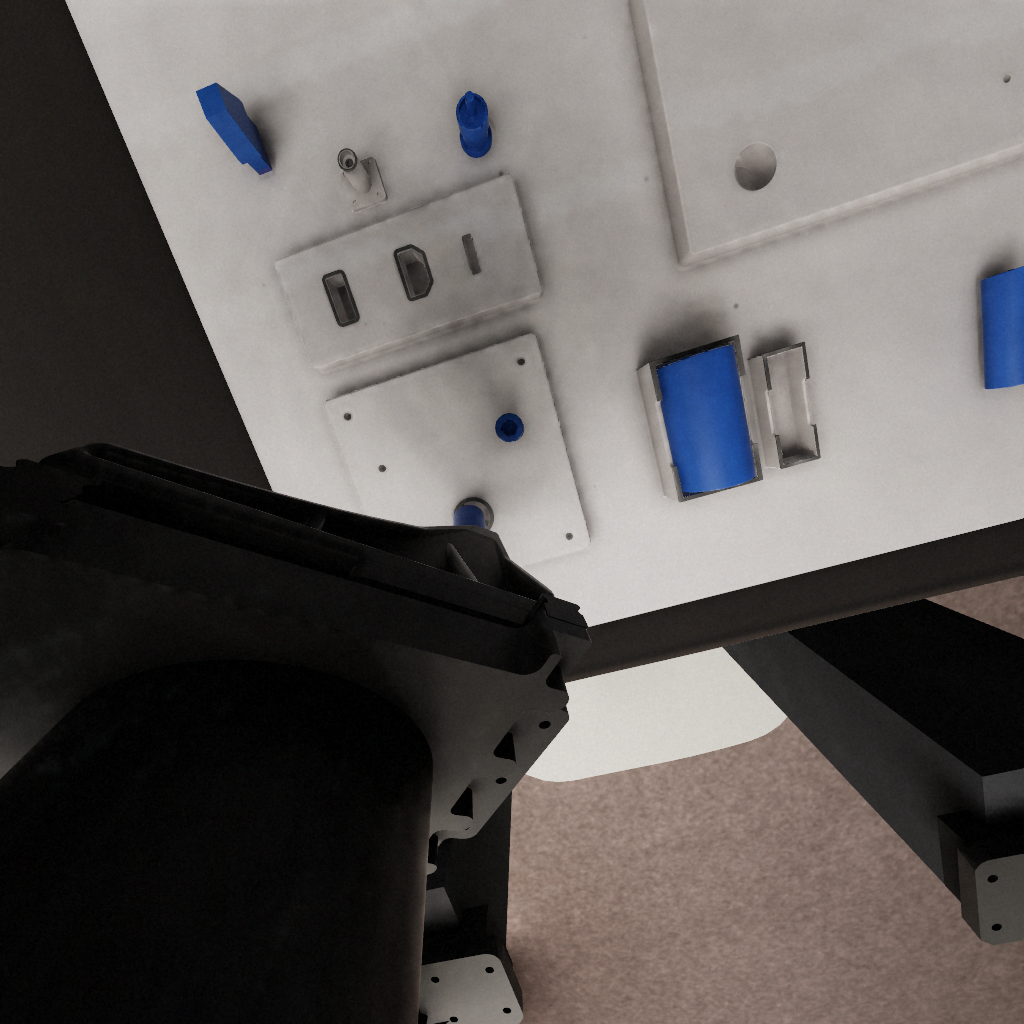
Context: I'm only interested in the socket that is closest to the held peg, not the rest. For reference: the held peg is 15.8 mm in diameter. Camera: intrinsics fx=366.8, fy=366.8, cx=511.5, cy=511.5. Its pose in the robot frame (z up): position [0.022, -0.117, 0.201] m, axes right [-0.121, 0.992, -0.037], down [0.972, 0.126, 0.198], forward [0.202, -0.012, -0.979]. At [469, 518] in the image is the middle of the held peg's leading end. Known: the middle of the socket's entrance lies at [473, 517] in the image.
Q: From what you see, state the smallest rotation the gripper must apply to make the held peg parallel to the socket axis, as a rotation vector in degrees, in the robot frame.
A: [11, -14, 0]
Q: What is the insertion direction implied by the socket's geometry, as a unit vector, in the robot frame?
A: [0.00, 0.00, -1.00]
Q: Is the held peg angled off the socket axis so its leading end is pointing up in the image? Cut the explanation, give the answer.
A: yes
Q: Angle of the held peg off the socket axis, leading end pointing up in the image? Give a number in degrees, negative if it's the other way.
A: +15
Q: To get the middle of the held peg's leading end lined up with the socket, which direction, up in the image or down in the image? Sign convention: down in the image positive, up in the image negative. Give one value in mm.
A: +1
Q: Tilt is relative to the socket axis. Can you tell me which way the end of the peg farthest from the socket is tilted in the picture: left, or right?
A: Right
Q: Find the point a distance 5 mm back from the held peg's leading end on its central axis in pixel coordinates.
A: [469, 522]
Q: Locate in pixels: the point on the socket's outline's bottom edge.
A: [474, 533]
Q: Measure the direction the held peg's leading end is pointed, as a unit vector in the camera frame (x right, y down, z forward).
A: [-0.12, -0.44, 0.89]
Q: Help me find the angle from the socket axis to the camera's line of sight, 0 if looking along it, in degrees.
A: 15°
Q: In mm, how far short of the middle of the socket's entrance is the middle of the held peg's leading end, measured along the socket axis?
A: Unclear when looking along the axis: probably 2 to 22 mm. A look from the side would help.
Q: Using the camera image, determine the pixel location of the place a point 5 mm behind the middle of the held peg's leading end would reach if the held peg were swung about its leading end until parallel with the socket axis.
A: [467, 520]
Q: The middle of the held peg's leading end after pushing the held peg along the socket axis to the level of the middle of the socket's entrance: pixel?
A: [470, 516]
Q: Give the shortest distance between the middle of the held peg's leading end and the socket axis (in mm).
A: 2 mm
